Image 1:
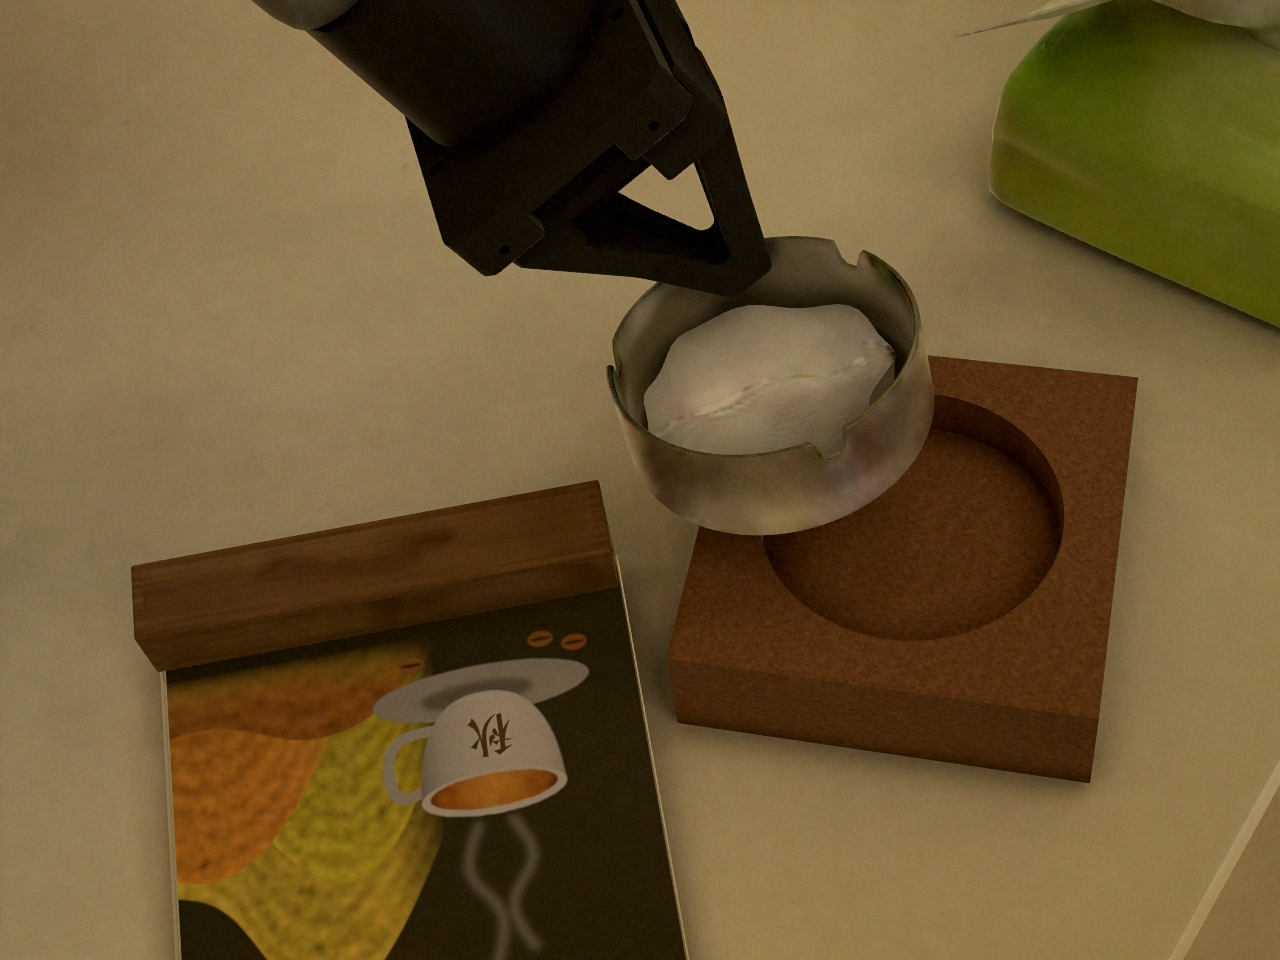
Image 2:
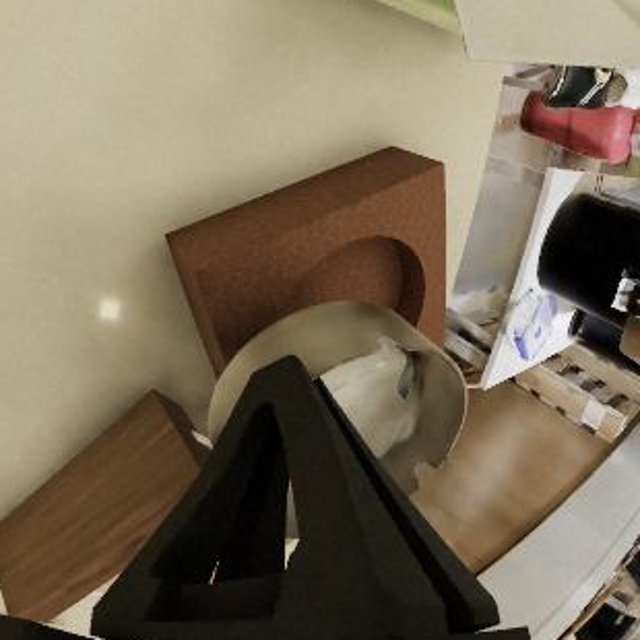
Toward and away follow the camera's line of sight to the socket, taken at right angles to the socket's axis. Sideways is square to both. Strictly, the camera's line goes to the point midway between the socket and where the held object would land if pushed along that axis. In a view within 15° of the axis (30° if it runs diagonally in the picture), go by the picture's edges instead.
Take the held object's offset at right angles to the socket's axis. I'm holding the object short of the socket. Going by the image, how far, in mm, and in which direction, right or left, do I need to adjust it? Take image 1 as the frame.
33.2 mm, right

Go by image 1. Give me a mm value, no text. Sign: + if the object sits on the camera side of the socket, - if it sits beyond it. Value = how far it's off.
-10.9

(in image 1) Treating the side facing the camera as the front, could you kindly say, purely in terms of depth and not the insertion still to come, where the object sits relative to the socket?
Behind it

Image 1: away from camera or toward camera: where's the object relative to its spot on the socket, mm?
away from camera, 10.9 mm

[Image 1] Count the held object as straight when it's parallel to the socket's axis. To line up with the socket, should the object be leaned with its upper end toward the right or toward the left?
Its upper end should be leaned toward the right.

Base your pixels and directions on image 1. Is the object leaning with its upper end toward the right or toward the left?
Its upper end is leaning toward the left.

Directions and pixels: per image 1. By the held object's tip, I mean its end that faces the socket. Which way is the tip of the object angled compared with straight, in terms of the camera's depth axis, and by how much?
Toward the camera, 7°

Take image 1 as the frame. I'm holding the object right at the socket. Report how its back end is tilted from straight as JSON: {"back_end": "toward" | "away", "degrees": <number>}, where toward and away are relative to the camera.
{"back_end": "away", "degrees": 7}

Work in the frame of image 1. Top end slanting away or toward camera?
away
